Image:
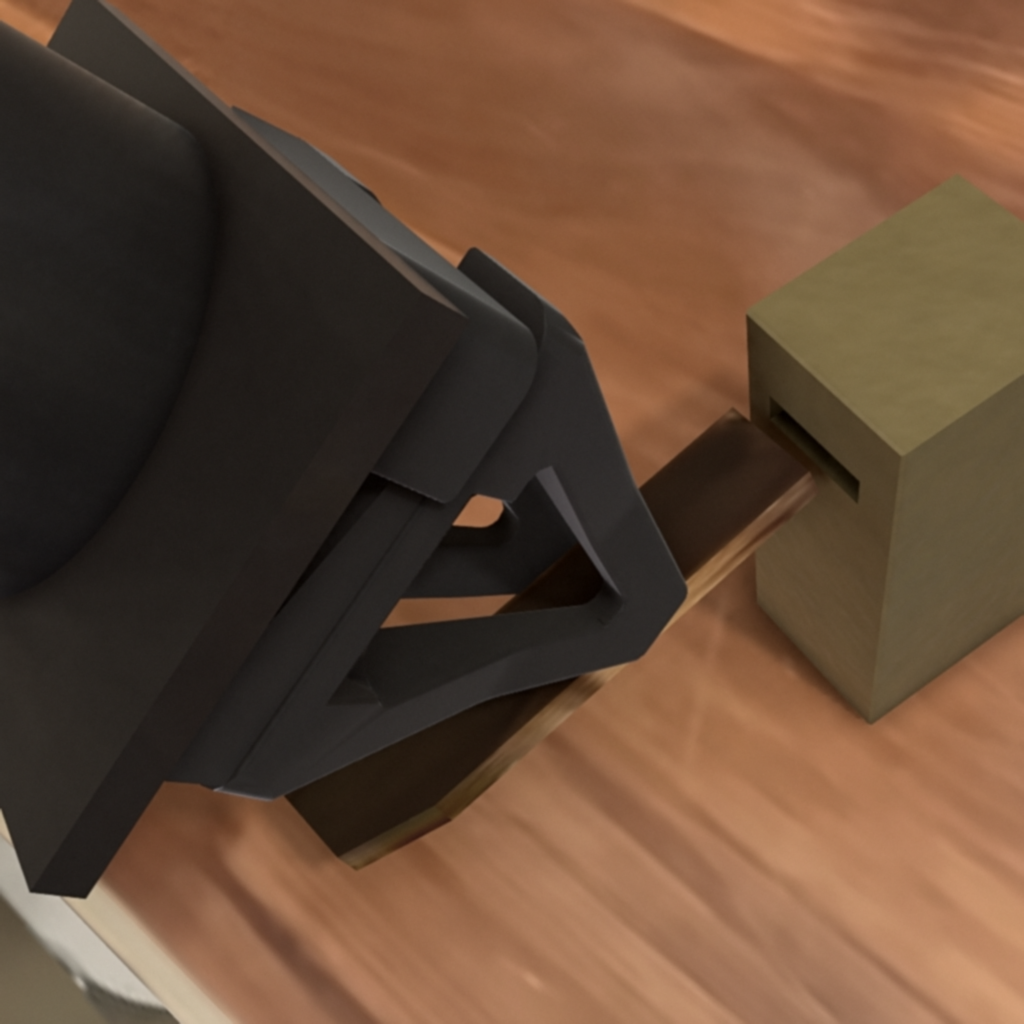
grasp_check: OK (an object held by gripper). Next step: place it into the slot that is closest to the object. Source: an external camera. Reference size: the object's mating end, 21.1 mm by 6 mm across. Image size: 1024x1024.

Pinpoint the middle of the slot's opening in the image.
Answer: [813, 449]

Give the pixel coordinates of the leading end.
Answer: [776, 447]

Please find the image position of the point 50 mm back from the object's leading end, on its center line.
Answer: [547, 647]

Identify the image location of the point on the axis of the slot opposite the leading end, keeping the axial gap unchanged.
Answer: [800, 458]

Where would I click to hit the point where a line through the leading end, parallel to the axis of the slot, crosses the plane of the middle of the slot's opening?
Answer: [789, 438]

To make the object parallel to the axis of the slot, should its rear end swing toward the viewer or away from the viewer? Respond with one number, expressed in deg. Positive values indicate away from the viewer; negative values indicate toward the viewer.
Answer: -8

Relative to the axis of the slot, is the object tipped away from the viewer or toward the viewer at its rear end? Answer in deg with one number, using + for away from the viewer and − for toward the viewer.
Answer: 8

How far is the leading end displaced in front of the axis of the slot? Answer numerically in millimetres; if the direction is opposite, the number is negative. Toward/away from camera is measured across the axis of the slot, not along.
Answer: -6.0

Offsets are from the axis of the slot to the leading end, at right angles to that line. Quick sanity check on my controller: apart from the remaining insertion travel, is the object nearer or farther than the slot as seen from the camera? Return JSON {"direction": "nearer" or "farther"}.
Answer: {"direction": "farther"}

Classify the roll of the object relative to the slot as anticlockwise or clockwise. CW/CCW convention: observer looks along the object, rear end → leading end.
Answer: anticlockwise

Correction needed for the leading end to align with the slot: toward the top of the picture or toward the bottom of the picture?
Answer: down

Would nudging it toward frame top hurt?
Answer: Yes
